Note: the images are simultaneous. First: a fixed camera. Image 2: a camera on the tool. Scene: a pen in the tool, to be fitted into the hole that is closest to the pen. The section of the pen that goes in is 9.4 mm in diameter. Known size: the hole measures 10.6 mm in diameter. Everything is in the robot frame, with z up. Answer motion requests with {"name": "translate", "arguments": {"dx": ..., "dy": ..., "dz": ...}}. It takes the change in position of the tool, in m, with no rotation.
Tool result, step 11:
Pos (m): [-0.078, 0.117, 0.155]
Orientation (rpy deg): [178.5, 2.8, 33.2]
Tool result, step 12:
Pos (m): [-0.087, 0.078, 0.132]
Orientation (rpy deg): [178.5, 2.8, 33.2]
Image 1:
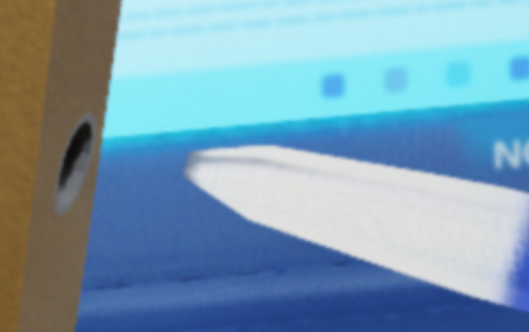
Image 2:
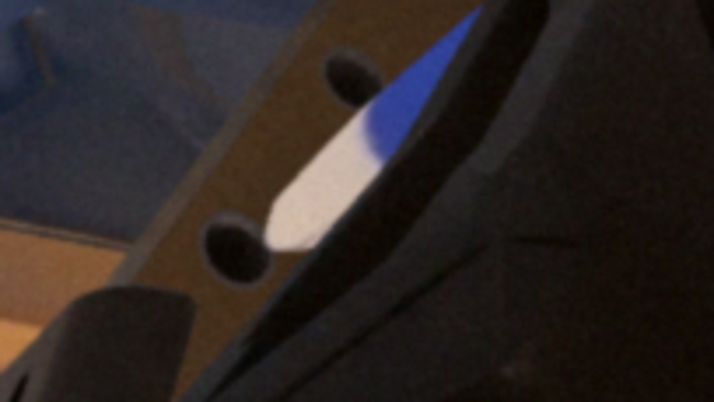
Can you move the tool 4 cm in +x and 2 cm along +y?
{"name": "translate", "arguments": {"dx": 0.040, "dy": 0.020, "dz": 0.000}}
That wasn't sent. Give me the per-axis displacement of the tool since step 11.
[-0.009, -0.039, -0.023]
